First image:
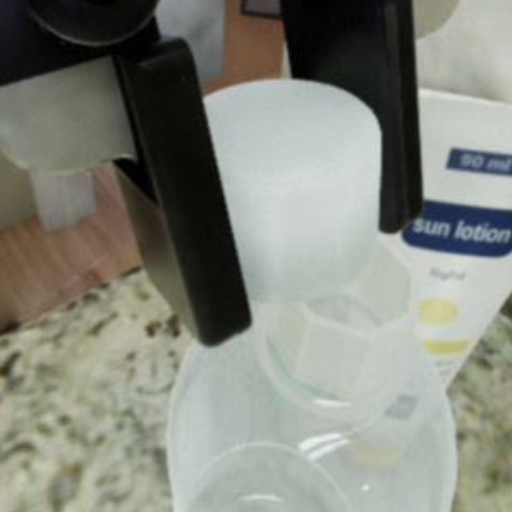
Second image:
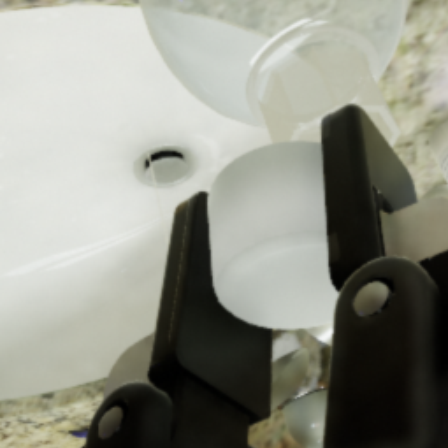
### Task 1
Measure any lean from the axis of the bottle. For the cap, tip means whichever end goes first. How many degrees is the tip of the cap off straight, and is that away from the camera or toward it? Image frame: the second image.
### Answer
6°, away from the camera
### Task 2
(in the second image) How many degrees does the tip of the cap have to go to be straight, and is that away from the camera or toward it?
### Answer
6°, toward the camera
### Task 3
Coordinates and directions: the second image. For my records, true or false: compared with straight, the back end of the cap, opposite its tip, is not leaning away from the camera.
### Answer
True
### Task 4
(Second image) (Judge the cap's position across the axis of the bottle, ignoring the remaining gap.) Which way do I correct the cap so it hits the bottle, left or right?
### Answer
right
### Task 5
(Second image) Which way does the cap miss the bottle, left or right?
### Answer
left
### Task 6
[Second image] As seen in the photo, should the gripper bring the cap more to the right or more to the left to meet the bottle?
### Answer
It should bring it more to the right.
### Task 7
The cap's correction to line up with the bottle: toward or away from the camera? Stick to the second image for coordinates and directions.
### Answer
Away
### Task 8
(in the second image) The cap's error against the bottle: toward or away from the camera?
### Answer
Toward
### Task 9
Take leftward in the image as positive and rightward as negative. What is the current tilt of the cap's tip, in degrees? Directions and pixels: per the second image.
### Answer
-7°
